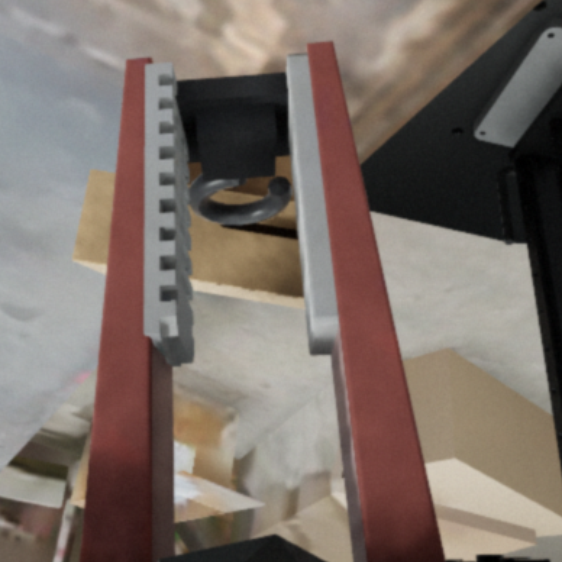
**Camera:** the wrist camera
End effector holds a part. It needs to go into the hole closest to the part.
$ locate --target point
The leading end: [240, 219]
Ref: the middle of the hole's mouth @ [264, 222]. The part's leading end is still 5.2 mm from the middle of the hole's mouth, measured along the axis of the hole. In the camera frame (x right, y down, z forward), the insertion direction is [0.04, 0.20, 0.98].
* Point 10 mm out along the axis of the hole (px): [266, 214]
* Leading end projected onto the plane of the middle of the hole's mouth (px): [240, 223]
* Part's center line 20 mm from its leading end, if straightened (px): [242, 202]

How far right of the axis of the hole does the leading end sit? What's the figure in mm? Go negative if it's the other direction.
-5

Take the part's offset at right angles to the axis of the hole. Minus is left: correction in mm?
5 mm

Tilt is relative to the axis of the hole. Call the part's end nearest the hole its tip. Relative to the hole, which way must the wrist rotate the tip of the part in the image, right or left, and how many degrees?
Left, 2 degrees

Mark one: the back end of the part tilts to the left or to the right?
left

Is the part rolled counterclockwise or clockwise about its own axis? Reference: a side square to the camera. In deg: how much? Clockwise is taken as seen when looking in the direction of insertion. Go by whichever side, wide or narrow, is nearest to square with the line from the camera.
1° counterclockwise

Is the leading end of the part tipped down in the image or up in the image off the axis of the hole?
Down

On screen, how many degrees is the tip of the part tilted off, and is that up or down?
18°, down

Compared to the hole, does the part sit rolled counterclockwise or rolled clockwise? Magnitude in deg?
13° counterclockwise

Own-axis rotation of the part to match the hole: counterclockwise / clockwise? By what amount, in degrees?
13° clockwise
